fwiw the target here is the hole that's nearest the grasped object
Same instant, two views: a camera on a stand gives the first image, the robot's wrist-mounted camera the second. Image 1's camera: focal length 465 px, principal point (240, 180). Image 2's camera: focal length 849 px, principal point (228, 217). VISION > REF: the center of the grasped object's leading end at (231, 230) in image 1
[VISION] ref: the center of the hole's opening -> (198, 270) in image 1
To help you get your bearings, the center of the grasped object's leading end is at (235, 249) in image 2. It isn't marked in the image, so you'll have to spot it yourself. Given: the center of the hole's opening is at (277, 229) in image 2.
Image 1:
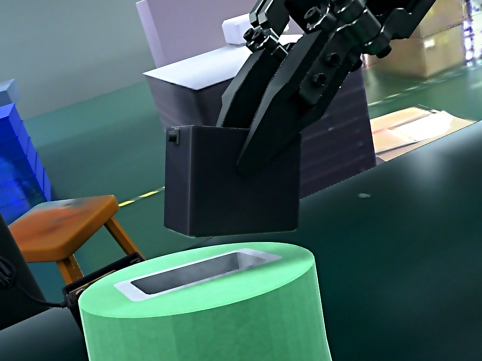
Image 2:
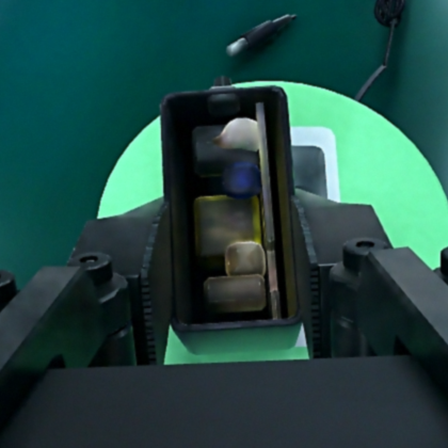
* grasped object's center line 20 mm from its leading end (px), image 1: (233, 180)
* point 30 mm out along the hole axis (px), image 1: (186, 199)
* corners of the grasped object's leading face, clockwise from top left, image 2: (177, 156), (282, 149), (298, 349), (186, 356)
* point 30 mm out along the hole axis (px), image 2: (287, 175)
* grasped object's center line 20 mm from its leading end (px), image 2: (233, 229)
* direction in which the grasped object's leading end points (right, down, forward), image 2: [0.04, 0.27, 0.96]
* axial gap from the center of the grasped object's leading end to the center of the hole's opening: 15.4 mm
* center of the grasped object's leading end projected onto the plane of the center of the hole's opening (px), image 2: (233, 273)
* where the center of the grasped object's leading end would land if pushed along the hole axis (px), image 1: (237, 267)
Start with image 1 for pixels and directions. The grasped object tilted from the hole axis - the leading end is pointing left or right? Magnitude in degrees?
11 deg left
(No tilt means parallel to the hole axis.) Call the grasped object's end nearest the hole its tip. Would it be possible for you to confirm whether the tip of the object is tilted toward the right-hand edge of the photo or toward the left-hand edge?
It is tilted toward the left-hand edge.
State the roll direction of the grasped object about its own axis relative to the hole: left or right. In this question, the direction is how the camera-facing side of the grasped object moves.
right
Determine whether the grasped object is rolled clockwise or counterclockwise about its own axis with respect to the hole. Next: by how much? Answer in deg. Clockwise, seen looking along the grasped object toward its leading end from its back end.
3 deg counterclockwise
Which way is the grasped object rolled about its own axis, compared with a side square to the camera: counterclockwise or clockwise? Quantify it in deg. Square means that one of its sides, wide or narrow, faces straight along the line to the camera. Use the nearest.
30 deg counterclockwise
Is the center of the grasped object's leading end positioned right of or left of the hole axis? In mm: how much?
16.1 mm right
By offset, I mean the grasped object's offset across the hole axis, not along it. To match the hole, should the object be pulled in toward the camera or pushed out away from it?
Pushed out
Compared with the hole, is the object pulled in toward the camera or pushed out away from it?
Pulled in
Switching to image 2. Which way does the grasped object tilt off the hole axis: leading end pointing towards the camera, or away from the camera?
away
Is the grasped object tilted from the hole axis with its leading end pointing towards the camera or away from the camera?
away
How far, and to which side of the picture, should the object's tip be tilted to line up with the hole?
2° to the left
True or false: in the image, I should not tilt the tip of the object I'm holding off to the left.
False
